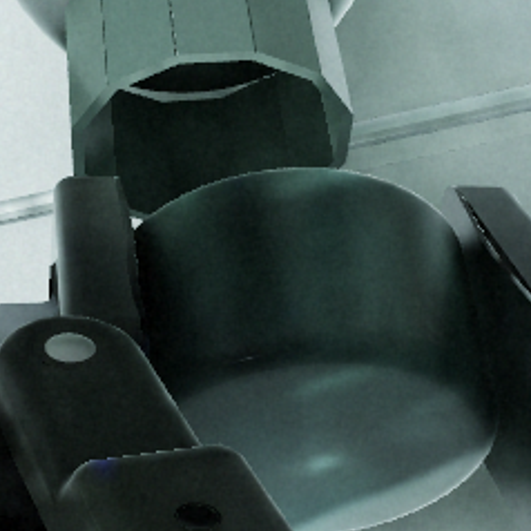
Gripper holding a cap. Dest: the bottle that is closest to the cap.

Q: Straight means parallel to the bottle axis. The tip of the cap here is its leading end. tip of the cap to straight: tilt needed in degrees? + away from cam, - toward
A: -4°
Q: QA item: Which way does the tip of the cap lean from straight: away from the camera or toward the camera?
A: The tip leans 4° away from the camera.
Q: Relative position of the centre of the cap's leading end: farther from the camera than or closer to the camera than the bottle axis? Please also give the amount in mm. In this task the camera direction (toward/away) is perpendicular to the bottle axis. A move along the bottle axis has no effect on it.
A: 2.9 mm farther
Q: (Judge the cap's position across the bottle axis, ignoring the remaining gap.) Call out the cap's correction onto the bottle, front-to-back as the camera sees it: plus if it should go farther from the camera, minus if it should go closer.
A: -2.9 mm
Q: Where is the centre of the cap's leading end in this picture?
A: (282, 265)
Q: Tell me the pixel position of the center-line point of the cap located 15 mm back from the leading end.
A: (301, 383)
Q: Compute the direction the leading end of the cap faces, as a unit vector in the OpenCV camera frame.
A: [0.00, -0.68, 0.74]
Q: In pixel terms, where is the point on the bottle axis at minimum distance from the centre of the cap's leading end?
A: (226, 258)
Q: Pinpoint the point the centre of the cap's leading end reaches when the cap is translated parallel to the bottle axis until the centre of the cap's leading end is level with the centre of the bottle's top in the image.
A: (263, 154)
